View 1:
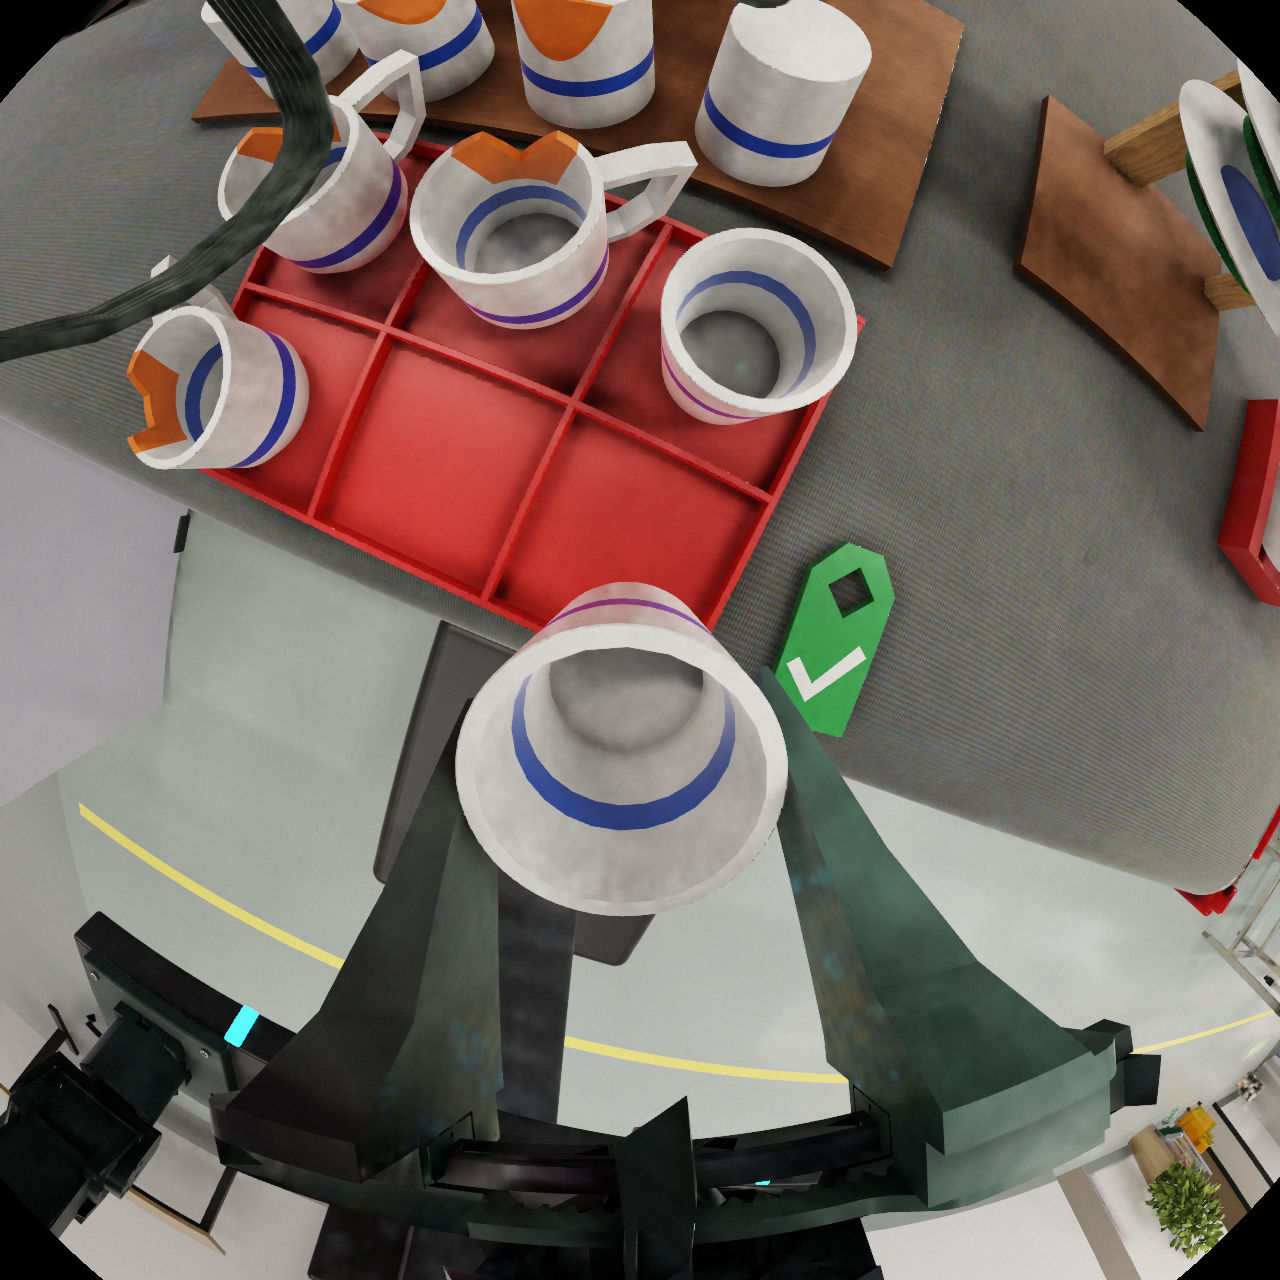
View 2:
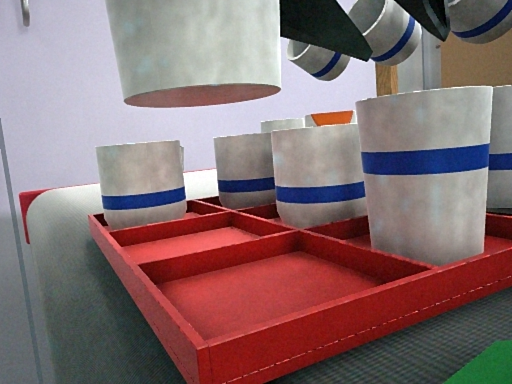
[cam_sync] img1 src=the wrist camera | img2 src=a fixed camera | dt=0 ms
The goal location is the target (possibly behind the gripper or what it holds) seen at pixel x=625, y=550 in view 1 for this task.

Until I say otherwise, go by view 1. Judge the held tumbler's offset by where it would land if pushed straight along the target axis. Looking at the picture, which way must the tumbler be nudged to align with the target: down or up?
Up
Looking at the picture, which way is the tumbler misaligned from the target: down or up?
Down
